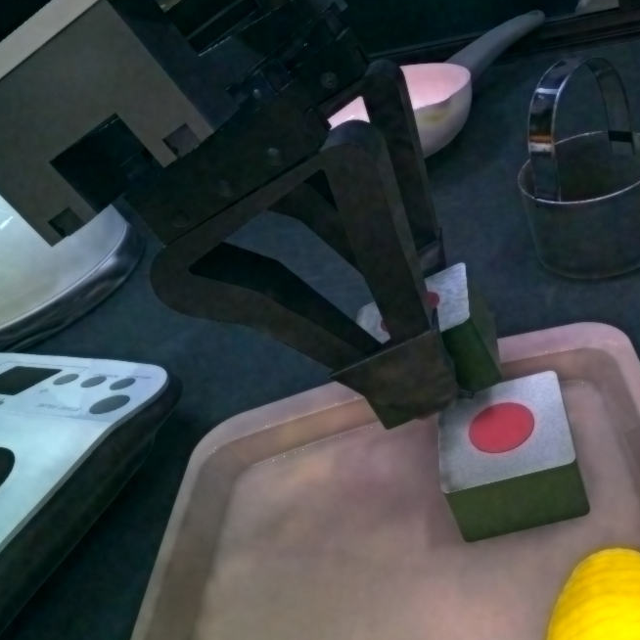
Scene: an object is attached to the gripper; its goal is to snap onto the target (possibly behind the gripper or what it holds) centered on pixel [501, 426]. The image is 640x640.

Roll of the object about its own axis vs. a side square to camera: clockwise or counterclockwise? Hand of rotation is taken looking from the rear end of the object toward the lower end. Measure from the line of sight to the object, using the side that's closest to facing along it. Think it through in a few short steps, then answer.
Across its lower end, its midline runs from (388, 396) to (499, 348)
Square to the camera, that would run from (389, 404) to (496, 341)
So it's rolled about 15° clockwise
Answer: clockwise
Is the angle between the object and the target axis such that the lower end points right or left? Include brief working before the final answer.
Lower end at (443, 372)
10 mm back along its center line: (427, 346)
If it were straight, that would be at (433, 346)
The difference has a component of 4.9 px left
At about 3.52 px/mm, that's 4.9 / 3.52 = 1.4 mm
Its rear end leans asin(1.4 / 10) = 8° that way, so its lower end points right
Answer: right
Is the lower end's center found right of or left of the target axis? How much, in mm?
9.9 mm left
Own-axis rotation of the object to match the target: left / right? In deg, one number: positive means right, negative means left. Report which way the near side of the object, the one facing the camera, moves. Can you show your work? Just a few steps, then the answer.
Across its lower end, its midline runs from (388, 396) to (499, 348)
Matched to the target, that would run from (389, 395) to (499, 349)
So it's rolled about 2° right
Answer: -2
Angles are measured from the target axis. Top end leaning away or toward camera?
away
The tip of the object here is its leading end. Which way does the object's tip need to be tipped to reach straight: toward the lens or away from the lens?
Away from the lens, by 9°.
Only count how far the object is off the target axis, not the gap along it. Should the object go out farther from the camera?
No
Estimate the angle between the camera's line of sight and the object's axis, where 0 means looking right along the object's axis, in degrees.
62
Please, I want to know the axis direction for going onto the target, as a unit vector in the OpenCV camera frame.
[0.25, 0.77, 0.58]
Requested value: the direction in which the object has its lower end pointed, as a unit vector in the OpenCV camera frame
[0.42, 0.79, 0.44]
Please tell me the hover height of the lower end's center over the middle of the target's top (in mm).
6.0
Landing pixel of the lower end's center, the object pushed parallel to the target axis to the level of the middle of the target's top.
(449, 387)
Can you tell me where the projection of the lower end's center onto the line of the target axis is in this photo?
(495, 410)
